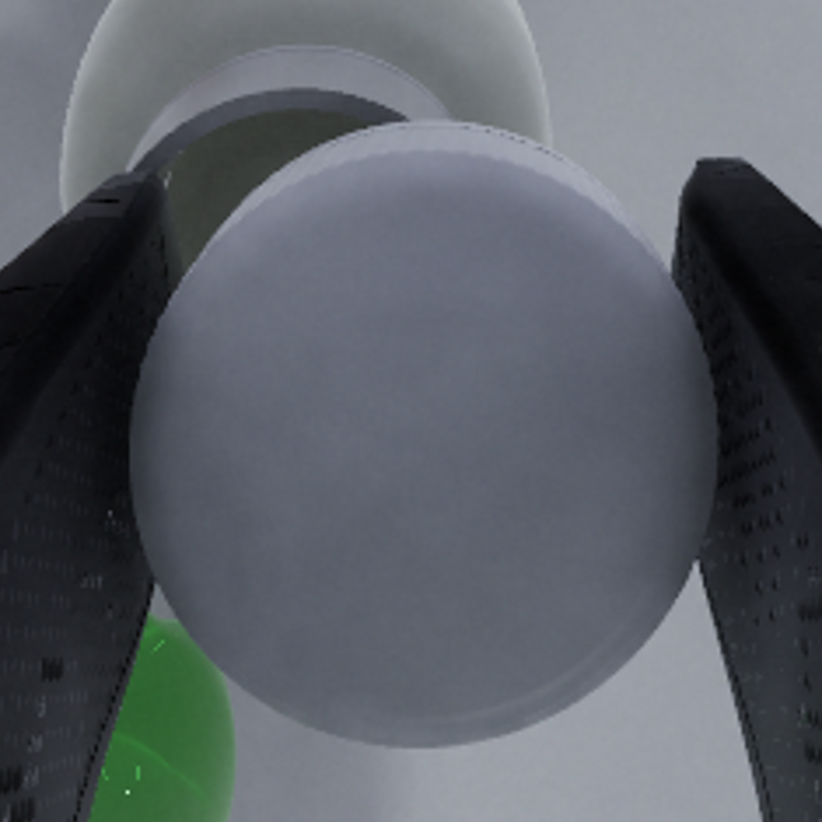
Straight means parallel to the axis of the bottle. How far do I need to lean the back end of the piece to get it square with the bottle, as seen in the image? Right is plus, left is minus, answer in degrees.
4°
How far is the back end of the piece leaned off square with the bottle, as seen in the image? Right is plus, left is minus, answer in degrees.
-4°
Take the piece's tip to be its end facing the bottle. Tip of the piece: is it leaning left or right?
Right.
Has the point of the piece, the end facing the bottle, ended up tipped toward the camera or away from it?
Away from it
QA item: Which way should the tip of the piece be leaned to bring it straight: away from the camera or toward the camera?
The tip should be leaned 7° toward the camera.
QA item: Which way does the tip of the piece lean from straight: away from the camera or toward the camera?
The tip leans 7° away from the camera.
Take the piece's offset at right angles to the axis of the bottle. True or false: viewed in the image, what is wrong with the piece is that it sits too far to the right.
True
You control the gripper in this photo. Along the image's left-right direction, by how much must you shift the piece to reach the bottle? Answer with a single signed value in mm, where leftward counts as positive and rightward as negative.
+10 mm
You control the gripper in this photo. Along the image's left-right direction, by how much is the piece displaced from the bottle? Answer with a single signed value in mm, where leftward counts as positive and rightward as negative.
-10 mm
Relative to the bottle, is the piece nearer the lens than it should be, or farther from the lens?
Farther
